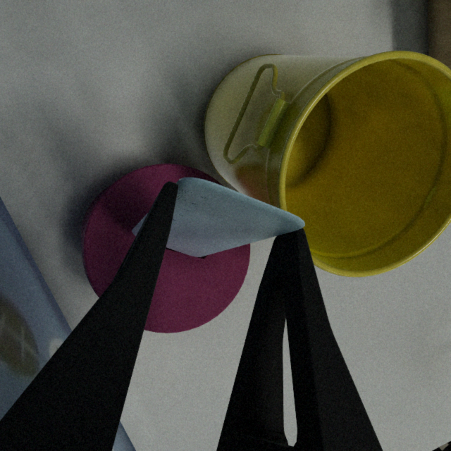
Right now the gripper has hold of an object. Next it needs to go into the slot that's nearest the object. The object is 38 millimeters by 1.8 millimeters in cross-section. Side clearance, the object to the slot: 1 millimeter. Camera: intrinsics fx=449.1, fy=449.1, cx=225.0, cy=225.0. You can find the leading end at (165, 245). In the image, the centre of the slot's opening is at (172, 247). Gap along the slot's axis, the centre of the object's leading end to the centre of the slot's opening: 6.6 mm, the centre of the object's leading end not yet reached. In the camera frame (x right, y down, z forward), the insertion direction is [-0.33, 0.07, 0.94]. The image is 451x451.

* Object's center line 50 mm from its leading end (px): (188, 233)
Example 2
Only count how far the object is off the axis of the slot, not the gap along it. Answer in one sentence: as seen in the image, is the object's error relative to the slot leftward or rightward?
Its error is leftward.
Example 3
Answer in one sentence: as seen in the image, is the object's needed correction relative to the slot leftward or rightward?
Its needed correction is rightward.
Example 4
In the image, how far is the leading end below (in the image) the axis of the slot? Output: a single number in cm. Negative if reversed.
-0.04
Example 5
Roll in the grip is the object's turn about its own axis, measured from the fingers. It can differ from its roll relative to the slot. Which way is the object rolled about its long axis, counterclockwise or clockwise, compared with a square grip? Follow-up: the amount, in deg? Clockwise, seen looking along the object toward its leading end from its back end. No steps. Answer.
Clockwise, 2°
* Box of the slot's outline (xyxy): [134, 233, 207, 259]
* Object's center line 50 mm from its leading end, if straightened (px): (190, 242)
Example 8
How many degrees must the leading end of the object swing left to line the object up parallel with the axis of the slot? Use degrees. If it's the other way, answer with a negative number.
1
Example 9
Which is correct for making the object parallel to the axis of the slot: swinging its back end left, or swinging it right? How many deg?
Right, 1°
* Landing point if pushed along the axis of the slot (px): (162, 246)
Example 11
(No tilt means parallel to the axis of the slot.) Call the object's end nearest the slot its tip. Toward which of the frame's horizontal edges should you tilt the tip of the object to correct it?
Toward the top edge
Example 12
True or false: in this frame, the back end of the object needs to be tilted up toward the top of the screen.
False
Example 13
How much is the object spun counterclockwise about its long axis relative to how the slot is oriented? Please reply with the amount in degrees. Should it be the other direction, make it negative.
-4
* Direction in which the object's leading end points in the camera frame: [-0.32, 0.14, 0.94]
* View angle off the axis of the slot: 13°
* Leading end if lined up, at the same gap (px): (175, 246)
